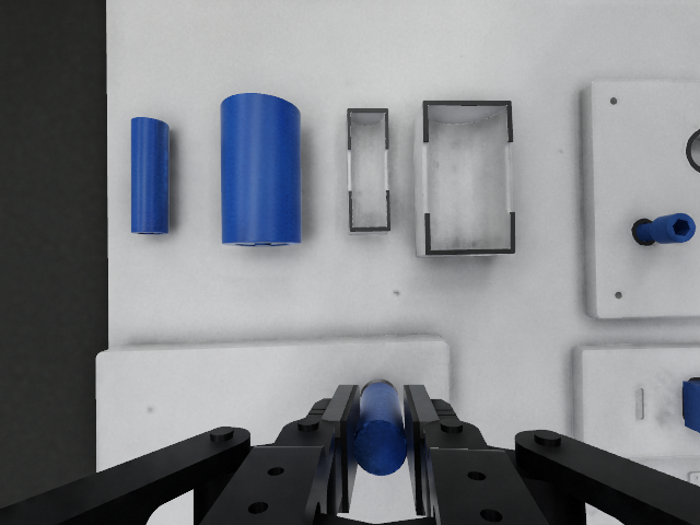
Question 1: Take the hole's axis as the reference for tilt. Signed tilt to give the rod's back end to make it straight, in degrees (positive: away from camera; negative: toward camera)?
+7°
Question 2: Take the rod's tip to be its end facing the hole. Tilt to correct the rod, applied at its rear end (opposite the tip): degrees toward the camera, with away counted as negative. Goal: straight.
-7°
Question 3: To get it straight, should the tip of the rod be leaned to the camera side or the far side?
Lean it 7° to the camera side.
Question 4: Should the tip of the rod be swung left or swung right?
It should be swung left.
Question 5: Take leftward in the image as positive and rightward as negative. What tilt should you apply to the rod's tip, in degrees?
5°
